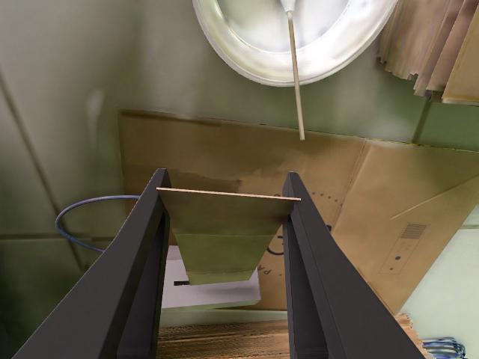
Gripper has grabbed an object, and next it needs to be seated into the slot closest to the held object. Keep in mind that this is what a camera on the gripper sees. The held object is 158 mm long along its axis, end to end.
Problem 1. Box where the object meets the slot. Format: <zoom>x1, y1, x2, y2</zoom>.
<zoom>160, 190, 310, 340</zoom>
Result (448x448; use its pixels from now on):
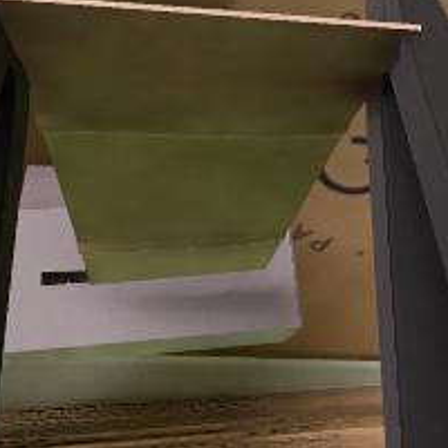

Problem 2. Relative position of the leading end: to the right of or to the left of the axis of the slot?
Right

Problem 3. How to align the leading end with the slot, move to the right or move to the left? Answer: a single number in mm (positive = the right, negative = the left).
-12.2

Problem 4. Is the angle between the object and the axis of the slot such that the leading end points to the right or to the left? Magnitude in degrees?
Right, 4 deg

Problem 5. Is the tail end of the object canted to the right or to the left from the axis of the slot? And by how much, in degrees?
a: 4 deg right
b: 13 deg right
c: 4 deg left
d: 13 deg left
c

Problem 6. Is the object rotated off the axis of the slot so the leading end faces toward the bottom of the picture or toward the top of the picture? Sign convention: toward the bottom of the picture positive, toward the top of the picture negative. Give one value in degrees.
-1

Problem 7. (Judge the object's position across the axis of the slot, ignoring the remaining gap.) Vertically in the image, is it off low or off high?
Low
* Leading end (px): [179, 275]
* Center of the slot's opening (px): [129, 272]
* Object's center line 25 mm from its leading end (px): [181, 256]

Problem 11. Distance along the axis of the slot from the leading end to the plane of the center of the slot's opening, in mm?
Can't tell exactly when looking along the axis: roughly 0 to 23 mm. A side view would help.
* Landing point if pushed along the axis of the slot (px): [173, 288]
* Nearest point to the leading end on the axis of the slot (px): [132, 259]
